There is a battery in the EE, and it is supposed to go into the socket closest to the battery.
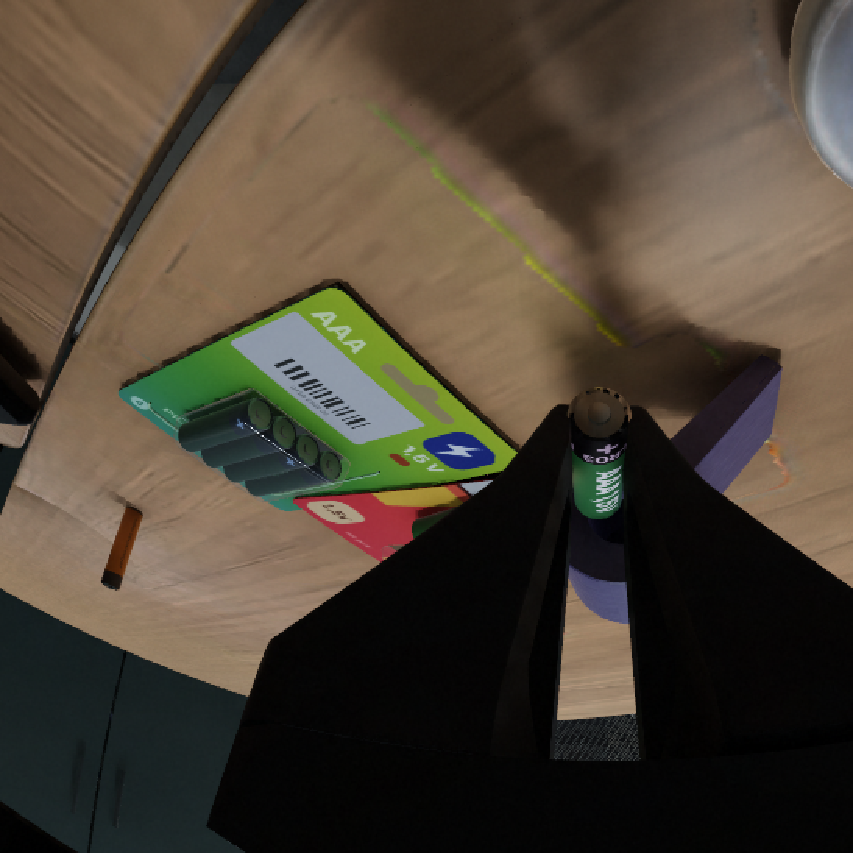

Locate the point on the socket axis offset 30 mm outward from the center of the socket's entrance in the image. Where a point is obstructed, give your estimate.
x=609, y=442
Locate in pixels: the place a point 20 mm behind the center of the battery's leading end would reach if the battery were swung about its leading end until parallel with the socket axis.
x=585, y=452
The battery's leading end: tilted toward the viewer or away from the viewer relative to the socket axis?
away
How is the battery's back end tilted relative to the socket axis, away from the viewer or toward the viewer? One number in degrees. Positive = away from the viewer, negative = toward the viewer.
-10
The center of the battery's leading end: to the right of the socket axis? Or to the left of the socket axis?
left
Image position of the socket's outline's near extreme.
x=631, y=542
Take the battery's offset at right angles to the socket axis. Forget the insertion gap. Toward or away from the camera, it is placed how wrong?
Too far away from the camera
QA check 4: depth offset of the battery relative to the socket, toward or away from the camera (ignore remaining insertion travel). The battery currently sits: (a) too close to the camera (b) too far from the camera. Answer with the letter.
b
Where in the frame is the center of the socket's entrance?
x=623, y=510
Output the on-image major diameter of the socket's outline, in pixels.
73
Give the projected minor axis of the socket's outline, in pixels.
64
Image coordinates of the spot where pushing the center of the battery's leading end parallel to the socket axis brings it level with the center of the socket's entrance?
x=600, y=505
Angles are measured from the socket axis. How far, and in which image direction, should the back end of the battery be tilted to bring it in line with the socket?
5° to the left
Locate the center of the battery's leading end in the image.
x=598, y=497
